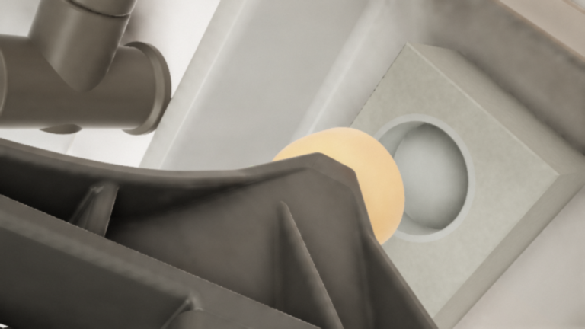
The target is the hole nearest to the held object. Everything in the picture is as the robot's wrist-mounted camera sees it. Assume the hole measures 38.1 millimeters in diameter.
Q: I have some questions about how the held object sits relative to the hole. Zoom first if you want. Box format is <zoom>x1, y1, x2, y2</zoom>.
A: <zoom>240, 39, 530, 329</zoom>
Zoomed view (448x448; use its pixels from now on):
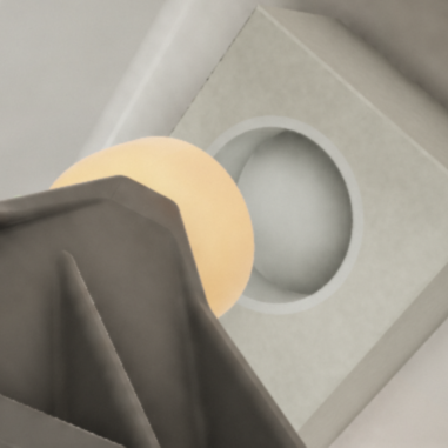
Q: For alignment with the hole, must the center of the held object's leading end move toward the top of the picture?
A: Yes
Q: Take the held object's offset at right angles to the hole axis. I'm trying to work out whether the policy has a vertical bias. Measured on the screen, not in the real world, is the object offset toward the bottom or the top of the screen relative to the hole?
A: Bottom
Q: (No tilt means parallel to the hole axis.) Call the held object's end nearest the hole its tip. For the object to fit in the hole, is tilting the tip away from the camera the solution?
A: No
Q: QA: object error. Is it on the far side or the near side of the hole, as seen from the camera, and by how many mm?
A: Far side, 0.6 mm
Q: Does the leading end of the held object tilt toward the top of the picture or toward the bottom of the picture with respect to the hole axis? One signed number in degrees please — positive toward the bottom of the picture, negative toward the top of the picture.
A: -11
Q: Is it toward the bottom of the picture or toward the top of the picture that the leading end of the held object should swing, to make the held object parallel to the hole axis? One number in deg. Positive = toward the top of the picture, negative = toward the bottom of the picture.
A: -11
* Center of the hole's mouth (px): (269, 216)
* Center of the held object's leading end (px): (165, 232)
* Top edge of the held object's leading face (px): (143, 136)
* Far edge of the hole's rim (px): (196, 225)
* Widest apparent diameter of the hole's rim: 177 px
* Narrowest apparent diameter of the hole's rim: 156 px
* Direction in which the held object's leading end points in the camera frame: [0.56, -0.23, 0.80]
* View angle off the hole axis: 30°
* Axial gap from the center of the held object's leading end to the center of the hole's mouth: 37.7 mm
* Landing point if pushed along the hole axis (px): (267, 219)
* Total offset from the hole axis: 1.0 mm
